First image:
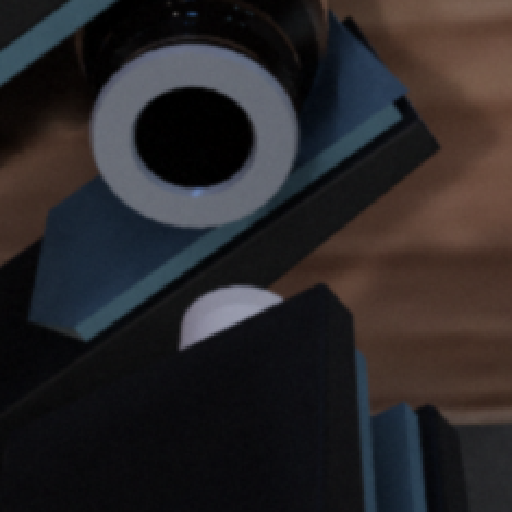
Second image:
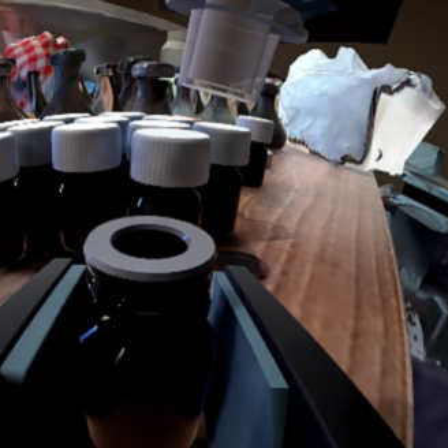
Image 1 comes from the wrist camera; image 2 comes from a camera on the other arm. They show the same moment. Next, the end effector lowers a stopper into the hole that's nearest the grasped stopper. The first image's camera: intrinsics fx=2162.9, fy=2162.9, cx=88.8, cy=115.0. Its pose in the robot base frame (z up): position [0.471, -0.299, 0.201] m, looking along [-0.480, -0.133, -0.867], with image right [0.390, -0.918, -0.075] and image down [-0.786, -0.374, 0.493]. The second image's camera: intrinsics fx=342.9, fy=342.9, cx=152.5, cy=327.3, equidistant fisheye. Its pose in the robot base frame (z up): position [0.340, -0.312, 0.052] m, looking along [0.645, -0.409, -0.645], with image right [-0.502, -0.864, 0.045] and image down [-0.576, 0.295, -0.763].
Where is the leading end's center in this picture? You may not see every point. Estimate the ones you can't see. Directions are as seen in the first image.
(240, 328)
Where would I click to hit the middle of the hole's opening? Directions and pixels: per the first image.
(193, 142)
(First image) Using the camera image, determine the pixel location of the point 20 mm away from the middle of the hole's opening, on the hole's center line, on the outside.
(185, 263)
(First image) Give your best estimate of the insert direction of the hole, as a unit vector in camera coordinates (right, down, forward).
[0.07, -0.49, 0.87]
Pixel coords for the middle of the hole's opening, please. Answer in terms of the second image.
(150, 239)
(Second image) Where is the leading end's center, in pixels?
(217, 93)
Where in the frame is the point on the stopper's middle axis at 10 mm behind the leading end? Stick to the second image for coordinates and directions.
(236, 21)
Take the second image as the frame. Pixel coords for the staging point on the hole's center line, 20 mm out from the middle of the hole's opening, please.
(157, 97)
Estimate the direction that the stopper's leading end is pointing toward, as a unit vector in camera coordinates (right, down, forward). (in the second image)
[-0.18, 0.70, 0.69]
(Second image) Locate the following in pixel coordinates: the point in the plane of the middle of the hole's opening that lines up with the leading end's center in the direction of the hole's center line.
(200, 240)
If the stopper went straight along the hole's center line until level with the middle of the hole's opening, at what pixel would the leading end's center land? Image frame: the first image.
(244, 195)
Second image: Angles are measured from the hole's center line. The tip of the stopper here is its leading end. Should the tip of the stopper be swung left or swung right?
It should be swung right.
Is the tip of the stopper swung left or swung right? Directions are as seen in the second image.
It's swung left.
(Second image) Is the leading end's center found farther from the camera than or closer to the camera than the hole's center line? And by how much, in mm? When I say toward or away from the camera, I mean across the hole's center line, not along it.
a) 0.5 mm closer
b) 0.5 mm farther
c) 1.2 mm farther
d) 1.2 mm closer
c
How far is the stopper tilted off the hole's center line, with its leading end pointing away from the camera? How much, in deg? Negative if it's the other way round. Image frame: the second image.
4
